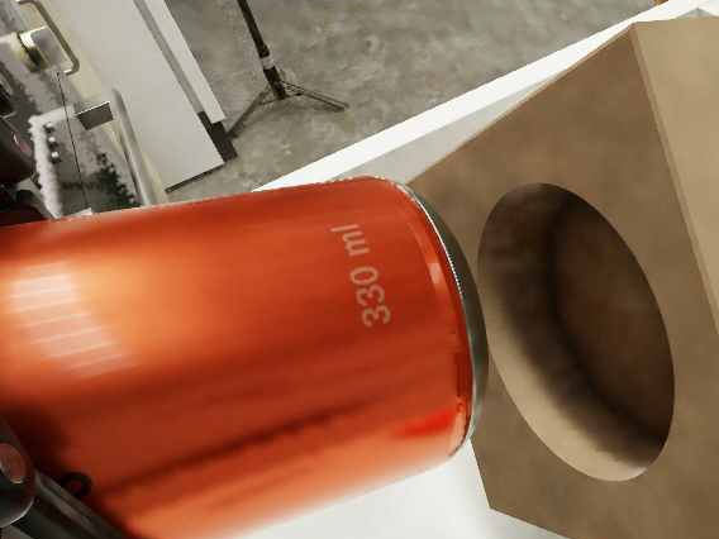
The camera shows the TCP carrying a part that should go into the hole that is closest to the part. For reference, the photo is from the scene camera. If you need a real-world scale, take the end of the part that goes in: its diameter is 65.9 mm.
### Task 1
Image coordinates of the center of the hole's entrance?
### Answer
(557, 332)

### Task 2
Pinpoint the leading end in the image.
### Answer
(434, 311)

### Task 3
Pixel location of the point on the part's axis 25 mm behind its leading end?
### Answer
(327, 338)

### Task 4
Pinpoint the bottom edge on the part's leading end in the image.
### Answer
(466, 429)

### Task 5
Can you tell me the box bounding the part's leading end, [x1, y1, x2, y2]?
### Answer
[389, 194, 493, 428]

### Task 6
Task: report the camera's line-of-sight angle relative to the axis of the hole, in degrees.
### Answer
57

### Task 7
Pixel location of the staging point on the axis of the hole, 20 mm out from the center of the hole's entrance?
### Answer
(480, 360)

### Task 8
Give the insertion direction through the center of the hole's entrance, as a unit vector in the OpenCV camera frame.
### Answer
[0.84, -0.23, 0.49]

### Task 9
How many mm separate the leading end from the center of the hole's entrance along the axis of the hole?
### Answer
18.7 mm

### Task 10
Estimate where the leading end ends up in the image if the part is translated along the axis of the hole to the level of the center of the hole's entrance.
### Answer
(502, 290)

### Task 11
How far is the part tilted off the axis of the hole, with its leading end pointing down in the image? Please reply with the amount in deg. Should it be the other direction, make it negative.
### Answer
3

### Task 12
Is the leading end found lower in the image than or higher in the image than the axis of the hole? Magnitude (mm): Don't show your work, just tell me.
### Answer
13.1 mm higher

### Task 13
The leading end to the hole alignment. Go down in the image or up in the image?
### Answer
Down

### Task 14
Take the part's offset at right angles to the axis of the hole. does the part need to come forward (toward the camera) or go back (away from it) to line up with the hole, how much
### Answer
forward, 17.3 mm

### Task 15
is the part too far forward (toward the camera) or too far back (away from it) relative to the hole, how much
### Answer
too far back, 17.3 mm

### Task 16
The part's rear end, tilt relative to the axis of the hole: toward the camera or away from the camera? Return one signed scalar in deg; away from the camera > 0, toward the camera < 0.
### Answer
2

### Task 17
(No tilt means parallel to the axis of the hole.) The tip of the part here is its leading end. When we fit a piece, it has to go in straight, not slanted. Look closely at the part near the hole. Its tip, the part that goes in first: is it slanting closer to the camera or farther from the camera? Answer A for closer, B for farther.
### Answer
A

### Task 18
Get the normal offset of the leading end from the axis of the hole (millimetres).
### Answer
21.7
